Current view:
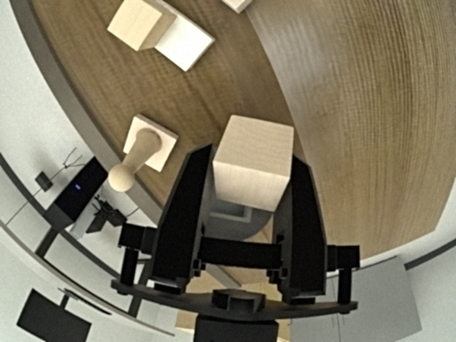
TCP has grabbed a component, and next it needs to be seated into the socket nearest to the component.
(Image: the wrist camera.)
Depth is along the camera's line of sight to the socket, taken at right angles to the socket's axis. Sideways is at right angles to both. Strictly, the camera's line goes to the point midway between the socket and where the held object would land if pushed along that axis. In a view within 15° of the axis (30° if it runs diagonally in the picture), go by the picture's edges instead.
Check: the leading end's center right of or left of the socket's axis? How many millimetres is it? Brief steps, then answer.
Leading end at (251, 181), socket at (226, 191)
Gap along the axis ≈ 29.1 mm
Pushed straight in, it lands at (242, 197)
Its miss has a component of 16.7 px right
Scale that way ≈ 1.59 px/mm
Offset = 16.7 / 1.59 = 10.5 mm
Answer: 10.5 mm right
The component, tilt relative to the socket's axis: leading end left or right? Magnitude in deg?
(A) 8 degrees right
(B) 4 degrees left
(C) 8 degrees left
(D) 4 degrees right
A
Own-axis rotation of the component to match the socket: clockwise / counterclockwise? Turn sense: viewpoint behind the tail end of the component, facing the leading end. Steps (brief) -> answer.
Across its leading end, its midline runs from (223, 175) to (278, 187)
Matched to the socket, that would run from (223, 177) to (278, 184)
So it's rolled about 6° clockwise
Answer: counterclockwise
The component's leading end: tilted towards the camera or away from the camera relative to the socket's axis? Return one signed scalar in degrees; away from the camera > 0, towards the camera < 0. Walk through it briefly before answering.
If it were straight, the component would be seen about 23° from end-on
It's seen about 33° from end-on
Its tail end leans 33 - 23 = 10° away from the camera, so its leading end points towards the camera
Answer: -10
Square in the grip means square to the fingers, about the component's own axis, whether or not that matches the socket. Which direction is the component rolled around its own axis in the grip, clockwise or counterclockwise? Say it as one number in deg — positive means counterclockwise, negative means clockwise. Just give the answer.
-9
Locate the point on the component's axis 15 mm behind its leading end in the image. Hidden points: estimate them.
(254, 162)
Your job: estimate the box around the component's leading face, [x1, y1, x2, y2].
[215, 154, 281, 212]
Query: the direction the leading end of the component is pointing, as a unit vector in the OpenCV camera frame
[0.00, 0.58, 0.81]
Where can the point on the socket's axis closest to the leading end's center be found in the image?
(231, 173)
